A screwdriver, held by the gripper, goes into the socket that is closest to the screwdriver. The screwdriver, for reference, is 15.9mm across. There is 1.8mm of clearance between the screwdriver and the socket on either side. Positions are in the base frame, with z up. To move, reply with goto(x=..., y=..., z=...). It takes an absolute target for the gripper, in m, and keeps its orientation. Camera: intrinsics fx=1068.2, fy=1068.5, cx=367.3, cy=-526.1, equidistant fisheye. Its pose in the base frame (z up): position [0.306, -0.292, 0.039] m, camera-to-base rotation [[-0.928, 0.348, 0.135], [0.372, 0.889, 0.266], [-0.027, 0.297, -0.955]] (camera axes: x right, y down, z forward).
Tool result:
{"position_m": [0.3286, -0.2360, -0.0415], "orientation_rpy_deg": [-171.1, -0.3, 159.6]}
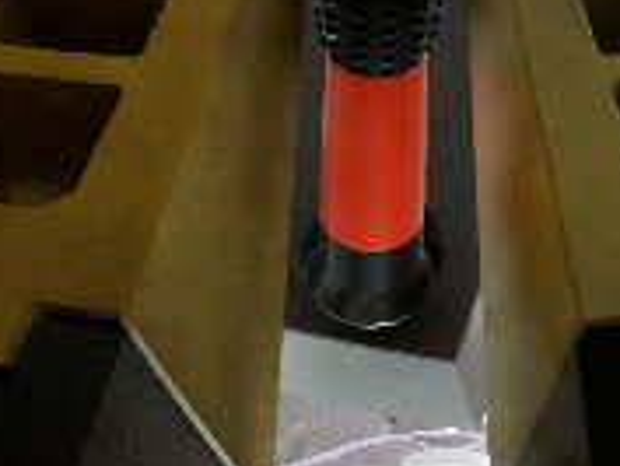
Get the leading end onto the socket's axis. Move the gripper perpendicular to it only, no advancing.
goto(x=0.3290, y=-0.2361, z=-0.0479)
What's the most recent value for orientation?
[-171.1, -0.3, 159.6]
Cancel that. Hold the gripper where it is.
goto(x=0.3286, y=-0.2360, z=-0.0415)
